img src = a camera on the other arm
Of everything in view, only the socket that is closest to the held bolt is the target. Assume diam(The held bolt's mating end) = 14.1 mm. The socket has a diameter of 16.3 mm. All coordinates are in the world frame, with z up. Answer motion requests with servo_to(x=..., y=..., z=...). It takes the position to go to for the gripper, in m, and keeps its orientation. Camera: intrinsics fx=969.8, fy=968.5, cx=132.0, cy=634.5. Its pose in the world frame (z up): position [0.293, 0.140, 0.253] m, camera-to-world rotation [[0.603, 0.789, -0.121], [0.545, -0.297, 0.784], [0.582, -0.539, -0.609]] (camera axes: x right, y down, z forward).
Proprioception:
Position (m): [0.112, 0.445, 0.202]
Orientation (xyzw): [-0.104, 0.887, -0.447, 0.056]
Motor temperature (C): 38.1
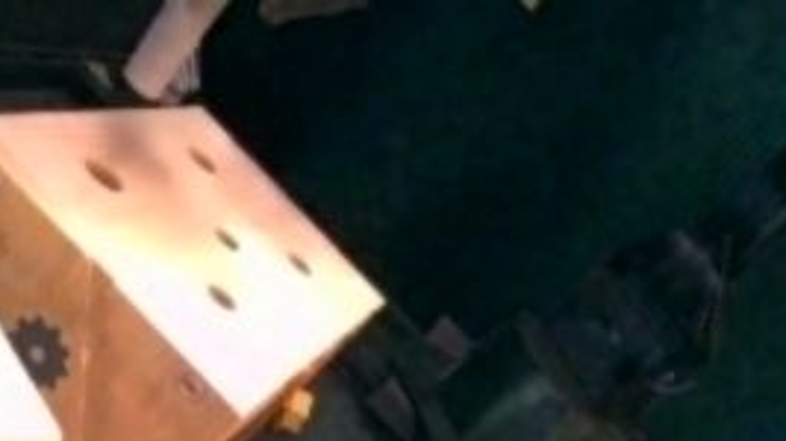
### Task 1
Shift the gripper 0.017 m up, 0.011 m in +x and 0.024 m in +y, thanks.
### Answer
servo_to(x=0.123, y=0.469, z=0.219)
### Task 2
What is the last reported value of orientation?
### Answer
[-0.104, 0.887, -0.447, 0.056]
